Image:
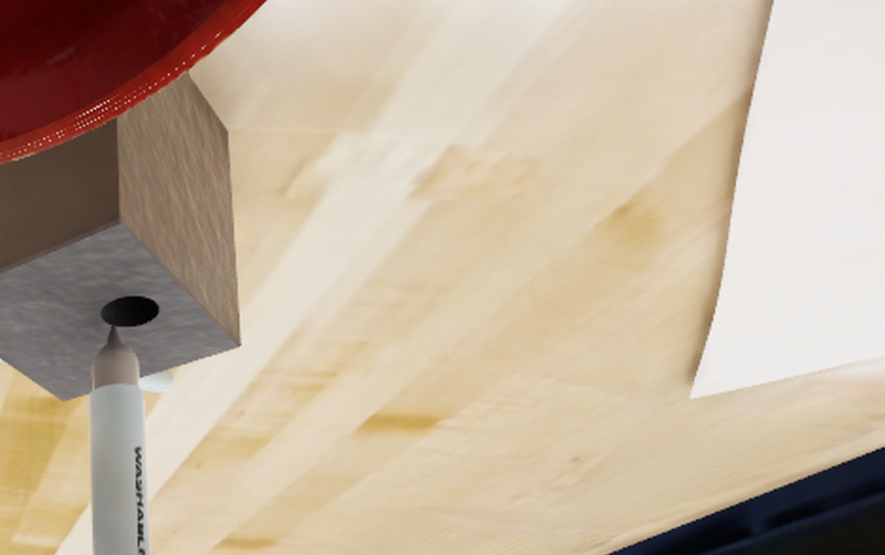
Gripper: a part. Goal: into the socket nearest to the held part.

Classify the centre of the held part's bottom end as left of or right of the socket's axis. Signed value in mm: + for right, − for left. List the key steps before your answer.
Leading end at [113, 326], socket at [129, 312]
Gap along the axis ≈ 1.6 mm
Pushed straight in, it lands at [113, 318]
Its miss has a component of 16.7 px left
Scale that way ≈ 5.28 px/mm
Offset = 16.7 / 5.28 = 3.2 mm
Final answer: -3.2

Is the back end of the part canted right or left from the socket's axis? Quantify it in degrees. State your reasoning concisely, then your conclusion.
Leading end at [113, 326]
30 mm back along its center line: [118, 471]
If it were straight, that would be at [117, 470]
The difference has a component of 1.1 px right
At about 5.45 px/mm, that's 1.1 / 5.45 = 0.2 mm
Its back end leans asin(0.2 / 30) = 0° that way
Final answer: 0 degrees

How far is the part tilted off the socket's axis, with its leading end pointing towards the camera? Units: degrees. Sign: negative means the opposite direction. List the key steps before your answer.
If it were straight, the part would be seen about 60° from end-on
It's seen about 61° from end-on
Its back end leans 61 - 60 = 1° farther from the camera, so its leading end points closer to the camera
Final answer: 1

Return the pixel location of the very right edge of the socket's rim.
[159, 309]

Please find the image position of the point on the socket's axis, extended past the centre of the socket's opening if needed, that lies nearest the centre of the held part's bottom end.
[130, 319]
